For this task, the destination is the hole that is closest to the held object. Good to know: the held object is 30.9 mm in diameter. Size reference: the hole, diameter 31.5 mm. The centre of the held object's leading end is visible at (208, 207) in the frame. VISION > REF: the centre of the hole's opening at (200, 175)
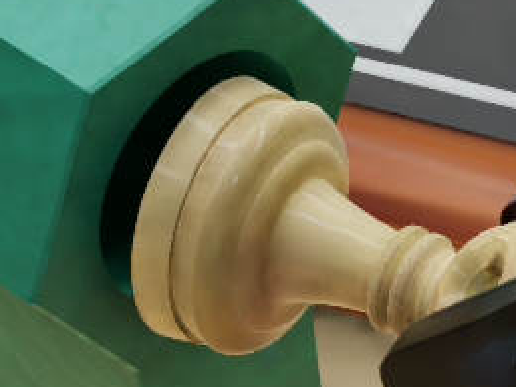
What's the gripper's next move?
Tilt the held object's tail end 11° toward the bottom of the picture and 6° nearer to the camera, pivoting on its leading end. Shift the held object 3 mm toward the top of the picture. Then push it straight in.
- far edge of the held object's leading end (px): (261, 243)
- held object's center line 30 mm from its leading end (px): (434, 291)
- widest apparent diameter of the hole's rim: 278 px
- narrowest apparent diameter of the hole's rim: 158 px
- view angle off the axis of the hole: 55°
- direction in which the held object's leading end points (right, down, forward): [-0.83, -0.32, 0.46]
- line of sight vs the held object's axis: 62°
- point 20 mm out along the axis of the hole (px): (325, 254)
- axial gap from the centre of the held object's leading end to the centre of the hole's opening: 3 mm
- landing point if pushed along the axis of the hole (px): (188, 194)
